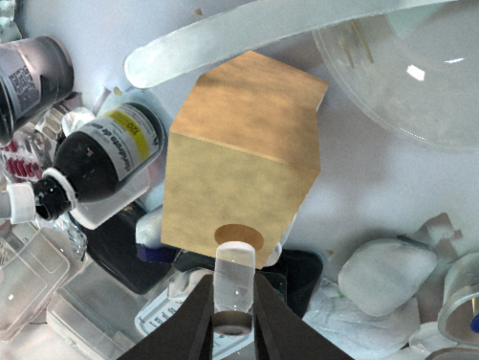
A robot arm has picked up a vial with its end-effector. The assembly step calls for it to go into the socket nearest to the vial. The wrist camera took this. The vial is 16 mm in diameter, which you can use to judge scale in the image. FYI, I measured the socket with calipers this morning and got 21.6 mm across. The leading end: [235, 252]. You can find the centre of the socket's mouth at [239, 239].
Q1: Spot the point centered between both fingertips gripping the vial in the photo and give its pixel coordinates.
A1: [233, 286]
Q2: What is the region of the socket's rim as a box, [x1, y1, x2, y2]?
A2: [214, 223, 264, 253]
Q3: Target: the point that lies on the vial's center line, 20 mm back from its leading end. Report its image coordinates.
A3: [233, 295]
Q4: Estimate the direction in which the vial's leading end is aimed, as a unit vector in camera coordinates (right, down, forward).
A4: [0.05, -0.71, 0.71]
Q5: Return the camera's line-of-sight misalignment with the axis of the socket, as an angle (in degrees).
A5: 55
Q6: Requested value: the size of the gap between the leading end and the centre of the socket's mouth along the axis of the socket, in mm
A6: 6
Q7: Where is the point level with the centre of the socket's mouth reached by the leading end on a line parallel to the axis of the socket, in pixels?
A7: [238, 239]
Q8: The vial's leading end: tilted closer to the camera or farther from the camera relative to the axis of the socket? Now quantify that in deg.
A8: 1 deg farther
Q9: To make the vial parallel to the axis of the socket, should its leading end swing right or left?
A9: right
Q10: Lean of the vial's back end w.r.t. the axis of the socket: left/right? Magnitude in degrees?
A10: 7 deg right
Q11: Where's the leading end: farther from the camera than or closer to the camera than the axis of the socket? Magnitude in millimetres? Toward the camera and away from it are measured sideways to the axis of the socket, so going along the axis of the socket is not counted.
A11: 0 mm
